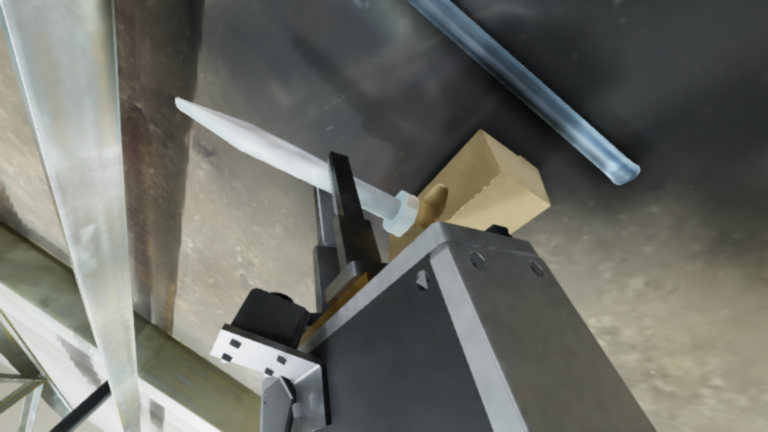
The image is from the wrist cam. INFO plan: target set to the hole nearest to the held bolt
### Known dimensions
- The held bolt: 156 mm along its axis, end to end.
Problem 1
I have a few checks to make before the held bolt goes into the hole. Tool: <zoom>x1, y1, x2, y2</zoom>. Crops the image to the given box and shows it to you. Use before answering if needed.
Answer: <zoom>240, 80, 500, 340</zoom>
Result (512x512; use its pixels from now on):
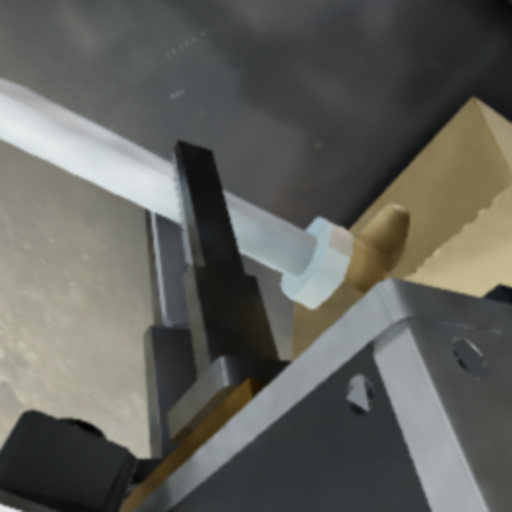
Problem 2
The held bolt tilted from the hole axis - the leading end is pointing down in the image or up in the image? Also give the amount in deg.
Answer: 1.1 deg up
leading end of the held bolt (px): [330, 269]
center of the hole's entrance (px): [375, 248]
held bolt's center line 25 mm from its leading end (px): [274, 242]
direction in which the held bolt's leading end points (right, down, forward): [0.85, 0.41, 0.33]
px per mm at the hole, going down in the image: 2.6
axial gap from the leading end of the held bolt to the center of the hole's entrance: 12.3 mm
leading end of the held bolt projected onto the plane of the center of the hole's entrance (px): [356, 283]
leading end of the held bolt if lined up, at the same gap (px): [349, 234]
